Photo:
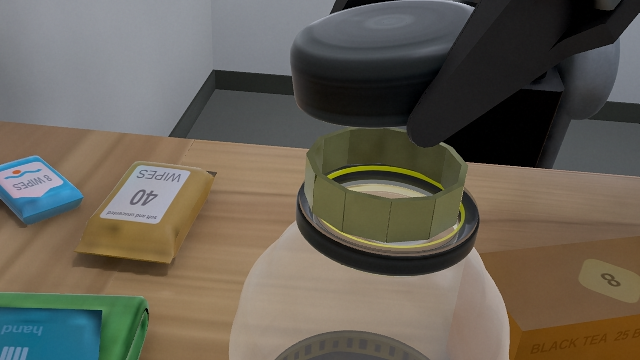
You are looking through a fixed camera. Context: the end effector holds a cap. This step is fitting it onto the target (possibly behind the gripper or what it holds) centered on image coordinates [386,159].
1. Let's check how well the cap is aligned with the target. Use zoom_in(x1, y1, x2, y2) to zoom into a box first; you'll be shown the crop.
zoom_in(250, 0, 570, 320)
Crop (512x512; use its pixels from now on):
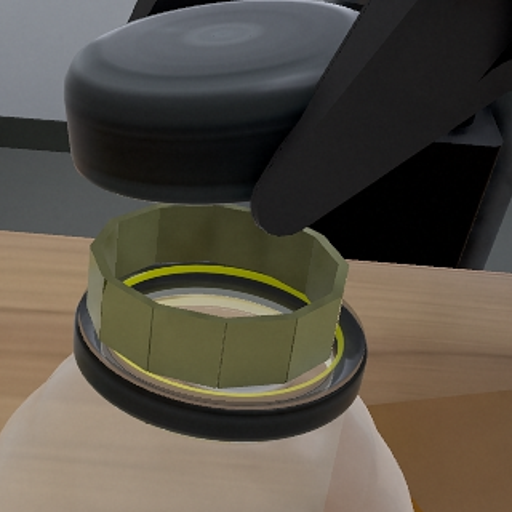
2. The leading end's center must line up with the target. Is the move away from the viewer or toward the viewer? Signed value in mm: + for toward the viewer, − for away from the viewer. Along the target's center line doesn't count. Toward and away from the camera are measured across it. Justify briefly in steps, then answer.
Leading end at (230, 137), target at (219, 255)
Gap along the axis ≈ 17.0 mm
Pushed straight on, it lands at (216, 255)
Its miss has a component of 0.5 px toward the viewer
Scale that way ≈ 3.36 px/mm
Offset = 0.5 / 3.36 = 0.1 mm
Final answer: -0.1
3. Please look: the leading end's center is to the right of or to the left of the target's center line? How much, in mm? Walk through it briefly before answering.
Leading end at (230, 137), target at (219, 255)
Gap along the axis ≈ 17.0 mm
Pushed straight on, it lands at (216, 255)
Its miss has a component of 2.9 px to the left
Scale that way ≈ 7.36 px/mm
Offset = 2.9 / 7.36 = 0.4 mm
Final answer: 0.4 mm left
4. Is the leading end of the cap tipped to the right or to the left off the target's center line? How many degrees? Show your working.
Leading end at (230, 137)
10 mm back along its center line: (224, 61)
If it were straight, that would be at (240, 61)
The difference has a component of 15.5 px to the left
At about 8.18 px/mm, that's 15.5 / 8.18 = 1.9 mm
Its tail end leans asin(1.9 / 10) = 11° that way, so its leading end points to the right
Final answer: 11 deg right
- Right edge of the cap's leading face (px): (397, 126)
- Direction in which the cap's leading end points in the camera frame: [0.13, 0.86, 0.48]
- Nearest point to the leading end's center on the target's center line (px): (233, 137)
